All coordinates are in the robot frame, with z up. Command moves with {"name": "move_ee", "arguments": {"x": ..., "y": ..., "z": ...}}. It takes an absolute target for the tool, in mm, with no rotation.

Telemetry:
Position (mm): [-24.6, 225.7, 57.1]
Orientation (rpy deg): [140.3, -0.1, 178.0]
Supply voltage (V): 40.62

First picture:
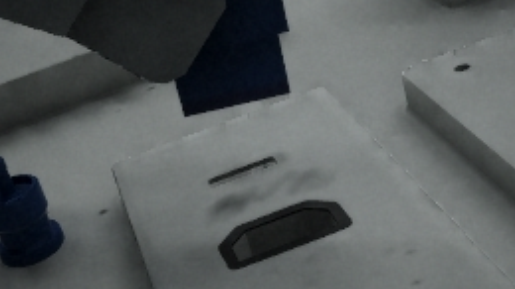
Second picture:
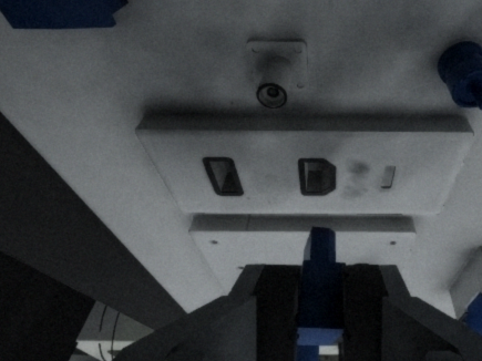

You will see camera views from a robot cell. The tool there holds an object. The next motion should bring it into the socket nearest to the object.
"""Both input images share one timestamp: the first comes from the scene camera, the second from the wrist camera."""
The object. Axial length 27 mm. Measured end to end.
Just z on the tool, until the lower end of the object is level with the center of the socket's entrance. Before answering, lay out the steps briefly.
Now at [-24.6, 225.7, 57.1]
Move by [0.0, 0.0, -26.1]
x: -24.6 + 0.0 = -24.6
y: 225.7 + 0.0 = 225.7
z: 57.1 - 26.1 = 31.0
Final answer: {"name": "move_ee", "arguments": {"x": -24.6, "y": 225.7, "z": 31.0}}
